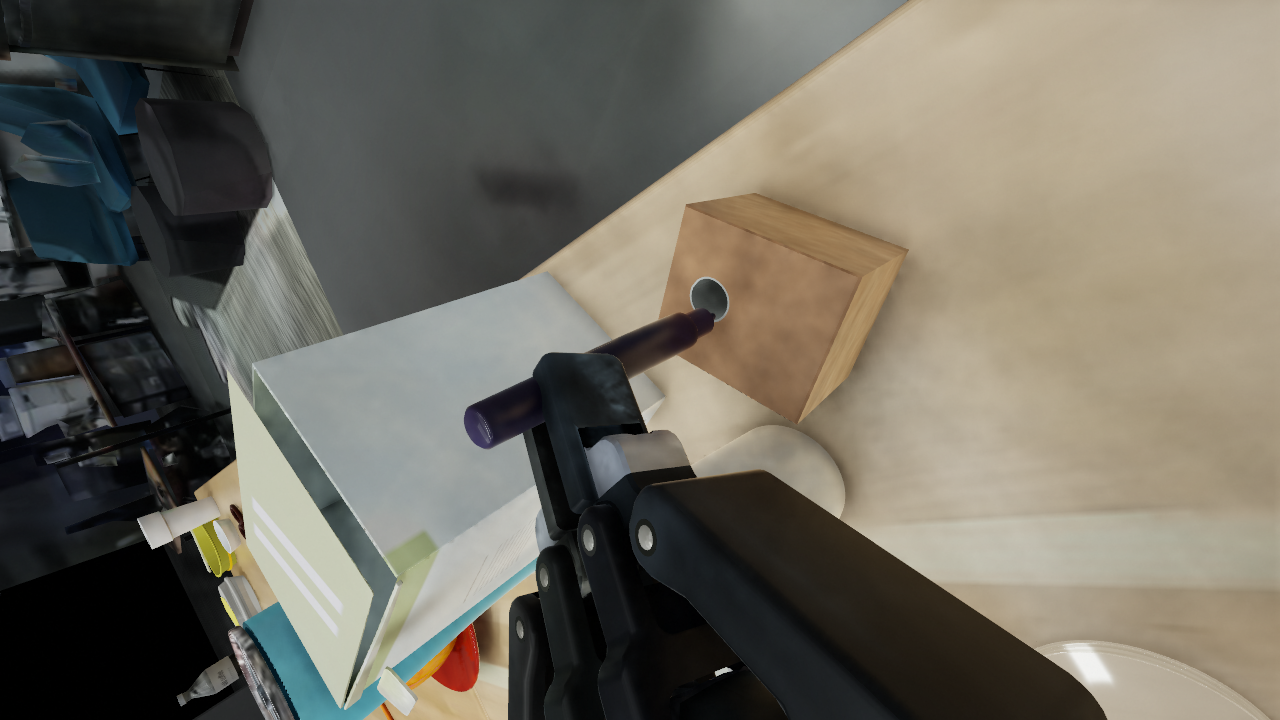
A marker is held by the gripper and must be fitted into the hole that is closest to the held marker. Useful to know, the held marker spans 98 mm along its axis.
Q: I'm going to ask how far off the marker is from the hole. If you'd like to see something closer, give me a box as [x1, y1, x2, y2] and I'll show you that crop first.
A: [640, 240, 790, 390]
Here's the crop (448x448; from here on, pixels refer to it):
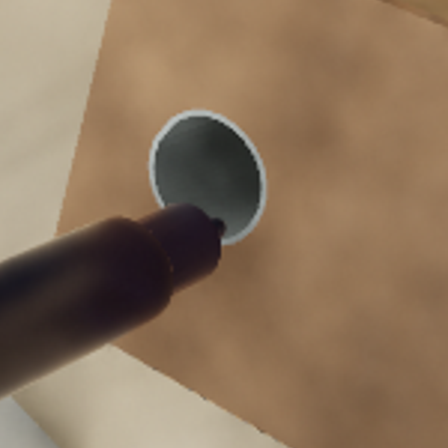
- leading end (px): [220, 225]
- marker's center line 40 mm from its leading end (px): [8, 329]
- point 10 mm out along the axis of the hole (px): [158, 198]
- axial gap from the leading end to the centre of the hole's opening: 1 mm
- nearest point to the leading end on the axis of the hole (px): [200, 181]
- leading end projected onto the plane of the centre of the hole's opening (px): [226, 222]
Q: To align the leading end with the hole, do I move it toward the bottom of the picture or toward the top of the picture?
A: up
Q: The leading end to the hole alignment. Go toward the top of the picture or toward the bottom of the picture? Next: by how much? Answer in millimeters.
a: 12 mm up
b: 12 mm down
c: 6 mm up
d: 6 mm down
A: c
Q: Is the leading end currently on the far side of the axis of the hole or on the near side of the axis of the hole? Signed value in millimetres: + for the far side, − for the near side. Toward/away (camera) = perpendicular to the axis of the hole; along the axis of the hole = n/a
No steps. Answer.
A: 0
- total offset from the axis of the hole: 6 mm
